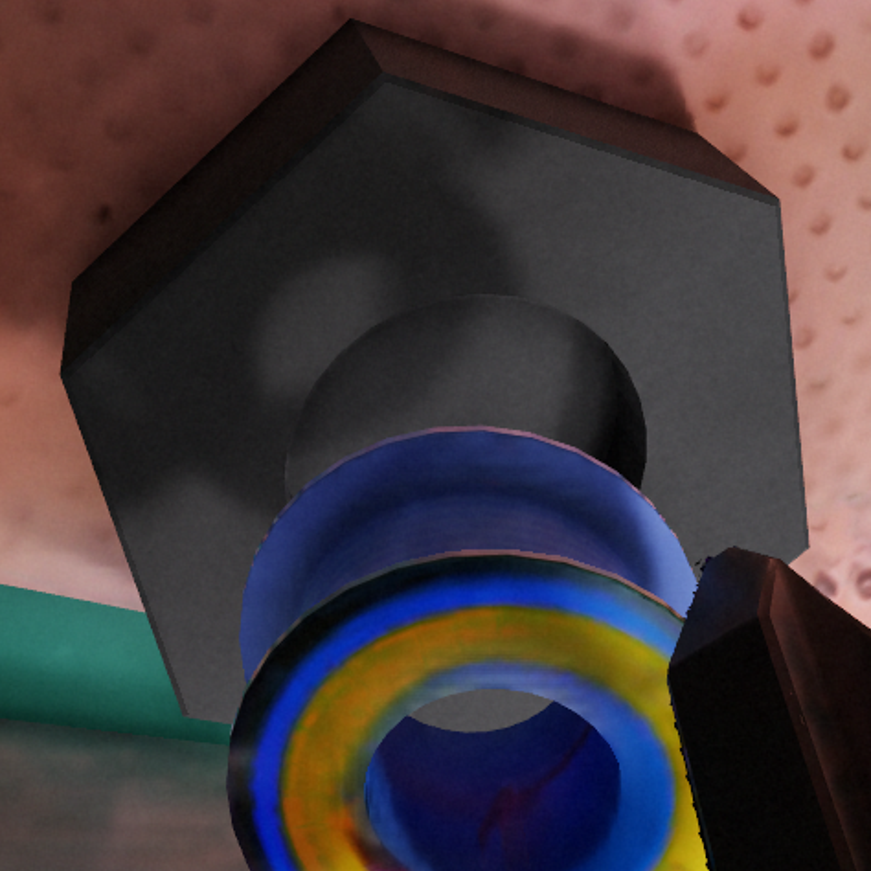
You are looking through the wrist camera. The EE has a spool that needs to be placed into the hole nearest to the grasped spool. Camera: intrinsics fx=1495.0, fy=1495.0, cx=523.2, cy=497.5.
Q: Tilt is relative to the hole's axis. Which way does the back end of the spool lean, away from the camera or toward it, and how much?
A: Toward the camera, 5 degrees.
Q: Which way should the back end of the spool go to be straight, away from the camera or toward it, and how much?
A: Away from the camera, 5 degrees.
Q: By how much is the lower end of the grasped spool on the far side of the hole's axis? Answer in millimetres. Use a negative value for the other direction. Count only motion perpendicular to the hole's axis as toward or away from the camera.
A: -5.8
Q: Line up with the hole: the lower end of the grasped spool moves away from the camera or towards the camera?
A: away
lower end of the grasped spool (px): [471, 639]
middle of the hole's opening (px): [469, 471]
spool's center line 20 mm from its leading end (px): [460, 774]
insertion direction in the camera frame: [-0.21, -0.46, 0.86]
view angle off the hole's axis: 29°
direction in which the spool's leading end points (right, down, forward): [0.01, -0.46, 0.89]
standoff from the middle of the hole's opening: 40.7 mm
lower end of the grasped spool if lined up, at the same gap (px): [548, 663]
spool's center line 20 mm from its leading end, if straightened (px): [516, 773]
